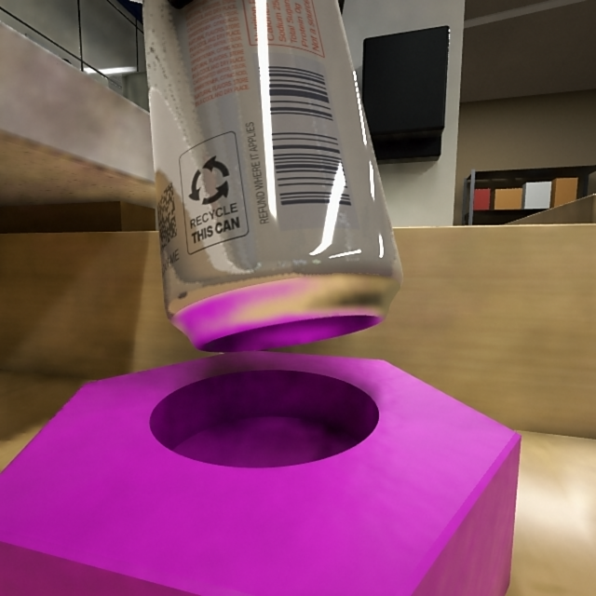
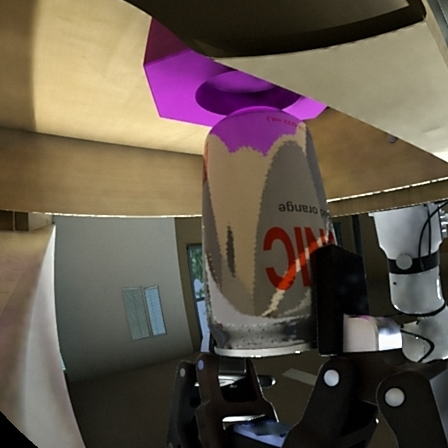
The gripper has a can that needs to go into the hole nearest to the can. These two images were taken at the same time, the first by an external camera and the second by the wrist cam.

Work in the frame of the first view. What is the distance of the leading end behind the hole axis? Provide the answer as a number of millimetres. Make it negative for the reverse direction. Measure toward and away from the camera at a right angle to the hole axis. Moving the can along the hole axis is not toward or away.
-6.0

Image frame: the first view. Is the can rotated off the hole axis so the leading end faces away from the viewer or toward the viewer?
toward

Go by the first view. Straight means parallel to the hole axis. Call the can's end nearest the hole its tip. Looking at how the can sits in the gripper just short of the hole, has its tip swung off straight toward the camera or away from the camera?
Its tip has swung 20° toward the camera.

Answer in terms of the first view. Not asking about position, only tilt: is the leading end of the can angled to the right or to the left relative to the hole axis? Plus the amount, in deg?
right, 9°

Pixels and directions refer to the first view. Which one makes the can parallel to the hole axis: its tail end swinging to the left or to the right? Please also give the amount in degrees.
right, 9°
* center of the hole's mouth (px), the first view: [267, 403]
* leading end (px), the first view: [292, 336]
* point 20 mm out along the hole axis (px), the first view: [267, 330]
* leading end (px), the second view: [257, 135]
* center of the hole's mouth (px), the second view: [248, 96]
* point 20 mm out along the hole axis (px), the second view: [250, 131]
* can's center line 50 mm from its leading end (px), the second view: [266, 221]
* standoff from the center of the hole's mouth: 19.6 mm
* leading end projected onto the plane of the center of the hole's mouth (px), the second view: [255, 102]
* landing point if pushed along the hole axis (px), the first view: [292, 413]

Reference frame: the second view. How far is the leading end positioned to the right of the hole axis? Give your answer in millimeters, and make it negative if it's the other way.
3.3

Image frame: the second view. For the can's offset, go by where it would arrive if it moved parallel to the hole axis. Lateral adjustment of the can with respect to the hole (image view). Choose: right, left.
Left
